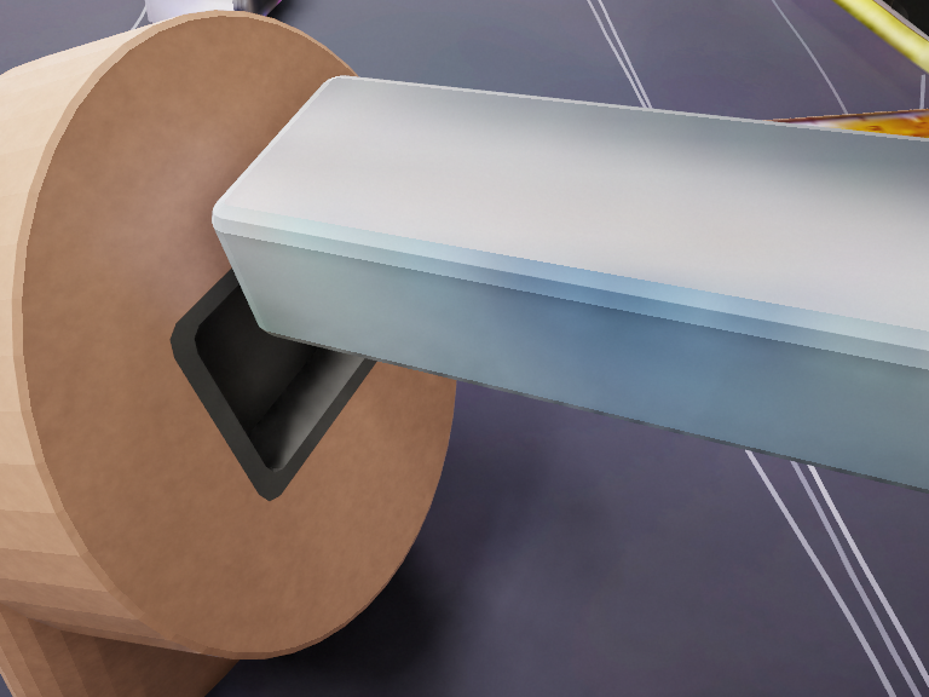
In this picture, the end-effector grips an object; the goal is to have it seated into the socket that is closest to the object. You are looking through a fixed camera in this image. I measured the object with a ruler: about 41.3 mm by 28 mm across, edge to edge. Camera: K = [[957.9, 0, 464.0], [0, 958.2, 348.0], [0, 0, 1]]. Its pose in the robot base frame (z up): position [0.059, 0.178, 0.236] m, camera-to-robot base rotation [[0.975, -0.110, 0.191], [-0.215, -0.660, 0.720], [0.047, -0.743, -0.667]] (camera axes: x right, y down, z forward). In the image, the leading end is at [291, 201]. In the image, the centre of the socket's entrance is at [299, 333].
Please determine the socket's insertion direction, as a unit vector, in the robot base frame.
[-0.75, 0.52, -0.41]
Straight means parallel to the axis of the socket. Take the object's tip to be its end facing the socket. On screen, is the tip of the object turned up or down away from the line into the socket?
up
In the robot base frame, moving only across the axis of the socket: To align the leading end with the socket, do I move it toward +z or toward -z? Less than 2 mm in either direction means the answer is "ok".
-z
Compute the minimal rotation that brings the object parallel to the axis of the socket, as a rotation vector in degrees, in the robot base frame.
[-10, -12, 3]
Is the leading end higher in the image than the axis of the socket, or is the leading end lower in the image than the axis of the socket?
Higher
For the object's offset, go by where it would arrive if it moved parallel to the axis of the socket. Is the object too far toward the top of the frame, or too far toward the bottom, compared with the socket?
Too far toward the top
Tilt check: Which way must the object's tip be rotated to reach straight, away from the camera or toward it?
The tip must be rotated 4.9° away from the camera.
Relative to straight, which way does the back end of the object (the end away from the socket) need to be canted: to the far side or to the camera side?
Camera side
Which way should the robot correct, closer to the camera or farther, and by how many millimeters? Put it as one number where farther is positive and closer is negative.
+11.6 mm
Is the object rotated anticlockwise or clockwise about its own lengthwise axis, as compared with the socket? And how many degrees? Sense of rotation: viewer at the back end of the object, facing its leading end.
8.5° anticlockwise
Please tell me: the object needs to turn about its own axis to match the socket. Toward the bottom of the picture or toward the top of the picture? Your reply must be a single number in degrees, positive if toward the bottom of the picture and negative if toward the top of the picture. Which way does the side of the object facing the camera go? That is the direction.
-8.5
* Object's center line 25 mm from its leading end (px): [416, 222]
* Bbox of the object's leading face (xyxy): [200, 72, 362, 332]
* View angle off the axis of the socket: 49.9°
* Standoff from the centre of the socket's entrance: 11.7 mm
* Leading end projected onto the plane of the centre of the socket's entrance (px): [241, 208]
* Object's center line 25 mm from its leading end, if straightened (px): [410, 182]
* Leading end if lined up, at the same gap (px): [347, 330]
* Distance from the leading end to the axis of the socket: 26.9 mm
